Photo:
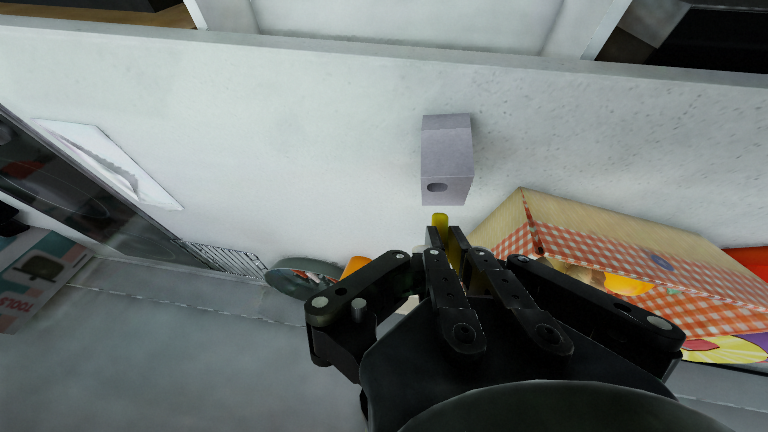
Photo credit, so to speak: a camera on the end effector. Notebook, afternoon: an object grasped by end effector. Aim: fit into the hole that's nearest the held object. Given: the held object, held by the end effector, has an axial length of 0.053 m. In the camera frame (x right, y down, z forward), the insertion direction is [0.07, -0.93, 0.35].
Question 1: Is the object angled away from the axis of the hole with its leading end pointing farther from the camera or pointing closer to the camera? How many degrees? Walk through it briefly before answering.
If it were straight, the object would be seen about 69° from end-on
It's seen about 69° from end-on
Its back end leans 69 - 69 = 0°
=> 0°
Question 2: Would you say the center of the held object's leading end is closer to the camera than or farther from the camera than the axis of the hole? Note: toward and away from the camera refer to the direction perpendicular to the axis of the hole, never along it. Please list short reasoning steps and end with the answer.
Leading end at x=440, y=214, hole at x=437, y=187
Gap along the axis ≈ 25.9 mm
Pushed straight in, it lands at x=439, y=184
Its miss has a component of 3.4 px closer to the camera
Scale that way ≈ 0.59 px/mm
Offset = 3.4 / 0.59 = 5.8 mm
=> closer
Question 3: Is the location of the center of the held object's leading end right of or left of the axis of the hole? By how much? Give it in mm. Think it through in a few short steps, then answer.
Leading end at x=440, y=214, hole at x=437, y=187
Gap along the axis ≈ 25.9 mm
Pushed straight in, it lands at x=439, y=184
Its miss has a component of 2.4 px right
Scale that way ≈ 1.27 px/mm
Offset = 2.4 / 1.27 = 1.9 mm
=> right, 1.9 mm
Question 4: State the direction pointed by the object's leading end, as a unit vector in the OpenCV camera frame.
[0.09, -0.93, 0.35]
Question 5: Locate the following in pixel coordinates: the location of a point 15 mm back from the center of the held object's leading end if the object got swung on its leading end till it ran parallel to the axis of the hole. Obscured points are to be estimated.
x=440, y=233
